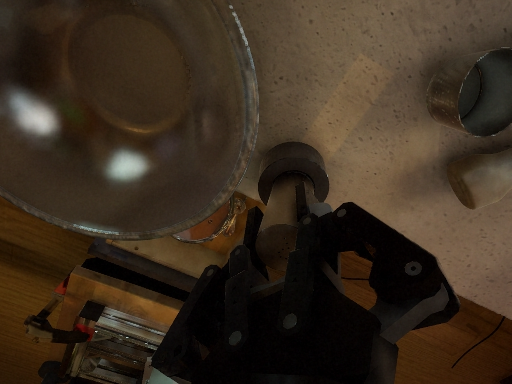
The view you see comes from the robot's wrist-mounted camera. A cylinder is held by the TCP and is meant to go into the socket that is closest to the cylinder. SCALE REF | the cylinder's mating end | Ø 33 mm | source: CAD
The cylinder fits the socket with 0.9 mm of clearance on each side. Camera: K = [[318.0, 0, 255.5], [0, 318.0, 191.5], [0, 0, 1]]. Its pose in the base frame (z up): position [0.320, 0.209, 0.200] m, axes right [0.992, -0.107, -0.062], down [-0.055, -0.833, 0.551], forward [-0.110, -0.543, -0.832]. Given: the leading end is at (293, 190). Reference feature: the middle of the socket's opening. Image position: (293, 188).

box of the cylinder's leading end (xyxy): [272, 171, 314, 208]
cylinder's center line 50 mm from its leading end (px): (288, 222)
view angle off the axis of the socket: 33 degrees
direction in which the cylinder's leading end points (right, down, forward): [0.17, -0.41, 0.89]
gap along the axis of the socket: 5 mm
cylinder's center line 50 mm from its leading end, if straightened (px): (295, 232)
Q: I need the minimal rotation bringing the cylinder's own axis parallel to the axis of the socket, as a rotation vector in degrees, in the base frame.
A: [9, 5, 0]
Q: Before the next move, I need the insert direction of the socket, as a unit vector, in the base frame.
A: [0.00, 0.00, -1.00]
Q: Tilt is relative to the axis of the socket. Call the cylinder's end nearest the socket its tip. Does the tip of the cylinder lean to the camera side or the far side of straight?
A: It leans to the far side, by 9°.
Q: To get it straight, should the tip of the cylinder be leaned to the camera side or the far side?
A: Lean it 9° to the camera side.
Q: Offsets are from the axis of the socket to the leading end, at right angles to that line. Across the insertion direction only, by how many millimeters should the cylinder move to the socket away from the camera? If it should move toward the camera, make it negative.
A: +2 mm
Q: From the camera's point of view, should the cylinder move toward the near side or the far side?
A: Toward the far side.
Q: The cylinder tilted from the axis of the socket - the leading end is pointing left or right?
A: right
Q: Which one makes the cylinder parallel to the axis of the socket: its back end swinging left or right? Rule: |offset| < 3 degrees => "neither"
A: right
